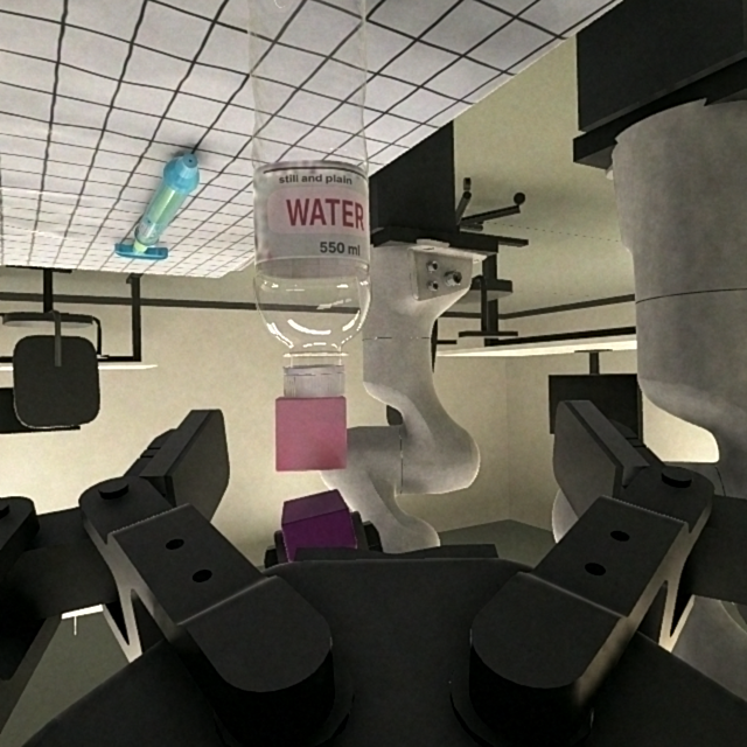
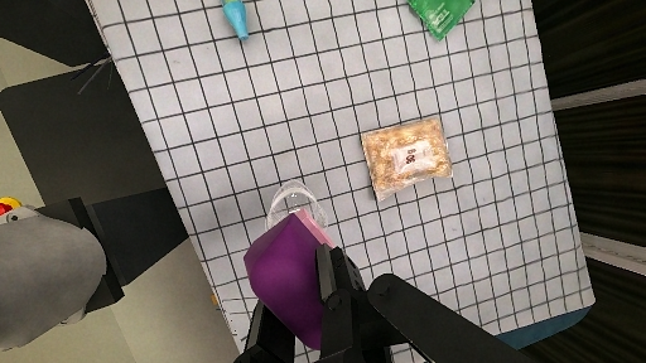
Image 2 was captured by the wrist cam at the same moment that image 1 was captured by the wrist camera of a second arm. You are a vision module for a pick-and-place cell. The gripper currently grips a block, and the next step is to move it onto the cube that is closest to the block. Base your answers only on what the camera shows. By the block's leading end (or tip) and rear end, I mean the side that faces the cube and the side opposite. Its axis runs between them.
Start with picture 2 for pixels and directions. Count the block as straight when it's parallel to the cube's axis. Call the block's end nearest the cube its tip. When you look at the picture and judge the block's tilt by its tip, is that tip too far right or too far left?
The tip is too far right.
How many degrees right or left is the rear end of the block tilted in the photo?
8° left.
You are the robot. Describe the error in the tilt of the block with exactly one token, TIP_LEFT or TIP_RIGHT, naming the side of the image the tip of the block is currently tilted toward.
TIP_RIGHT
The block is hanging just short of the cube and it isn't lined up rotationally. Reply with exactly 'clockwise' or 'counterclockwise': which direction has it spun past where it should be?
clockwise
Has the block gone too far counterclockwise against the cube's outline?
No
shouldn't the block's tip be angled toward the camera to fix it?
no
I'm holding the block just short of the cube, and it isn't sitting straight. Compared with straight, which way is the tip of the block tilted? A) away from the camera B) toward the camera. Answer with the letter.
B
